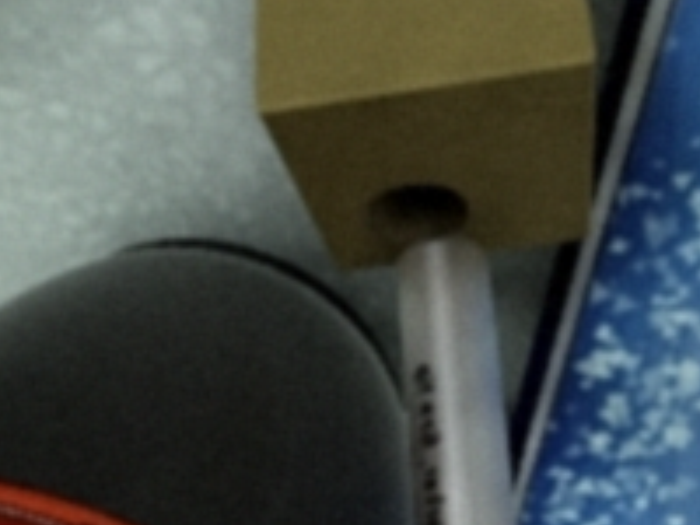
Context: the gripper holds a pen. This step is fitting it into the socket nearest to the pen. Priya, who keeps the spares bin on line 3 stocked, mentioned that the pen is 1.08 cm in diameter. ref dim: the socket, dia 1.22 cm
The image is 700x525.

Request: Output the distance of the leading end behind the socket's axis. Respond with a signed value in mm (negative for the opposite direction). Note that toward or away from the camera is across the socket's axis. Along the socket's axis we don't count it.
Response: +5.4
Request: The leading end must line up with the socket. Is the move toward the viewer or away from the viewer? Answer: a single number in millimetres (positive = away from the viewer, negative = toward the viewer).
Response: -5.4
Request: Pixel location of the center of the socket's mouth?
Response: [416, 215]
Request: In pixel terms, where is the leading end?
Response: [442, 255]
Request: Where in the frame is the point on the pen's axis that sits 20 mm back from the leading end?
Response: [455, 412]
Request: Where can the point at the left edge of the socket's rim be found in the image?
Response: [364, 219]
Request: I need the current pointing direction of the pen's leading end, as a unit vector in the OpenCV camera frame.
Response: [-0.08, -0.92, 0.39]
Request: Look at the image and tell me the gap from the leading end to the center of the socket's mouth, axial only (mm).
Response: 2.5
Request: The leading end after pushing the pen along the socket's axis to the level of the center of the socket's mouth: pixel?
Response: [440, 237]
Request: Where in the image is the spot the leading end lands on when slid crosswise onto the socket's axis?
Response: [418, 233]
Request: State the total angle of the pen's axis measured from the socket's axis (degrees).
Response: 0
